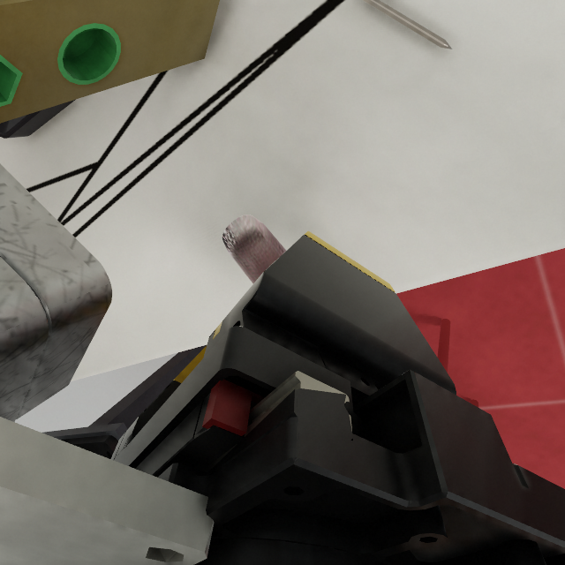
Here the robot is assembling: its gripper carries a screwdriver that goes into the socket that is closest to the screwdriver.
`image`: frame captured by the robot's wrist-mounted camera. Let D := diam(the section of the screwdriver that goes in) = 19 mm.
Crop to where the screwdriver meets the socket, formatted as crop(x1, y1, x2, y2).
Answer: crop(20, 0, 340, 320)
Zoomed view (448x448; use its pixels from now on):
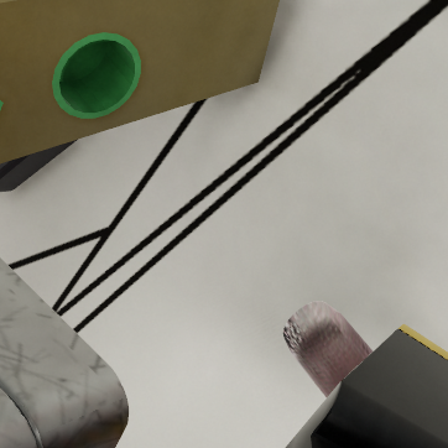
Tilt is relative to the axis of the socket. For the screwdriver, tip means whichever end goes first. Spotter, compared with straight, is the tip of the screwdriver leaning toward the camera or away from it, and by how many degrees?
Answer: Away from the camera, 14°
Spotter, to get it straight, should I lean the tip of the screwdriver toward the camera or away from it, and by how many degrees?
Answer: Toward the camera, 14°
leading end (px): (301, 316)
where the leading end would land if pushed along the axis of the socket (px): (99, 78)
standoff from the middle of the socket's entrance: 92 mm
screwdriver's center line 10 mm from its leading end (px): (321, 340)
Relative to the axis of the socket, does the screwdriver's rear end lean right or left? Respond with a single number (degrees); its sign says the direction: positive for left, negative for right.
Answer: 1
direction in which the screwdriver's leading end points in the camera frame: [-0.62, -0.75, 0.21]
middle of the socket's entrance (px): (99, 78)
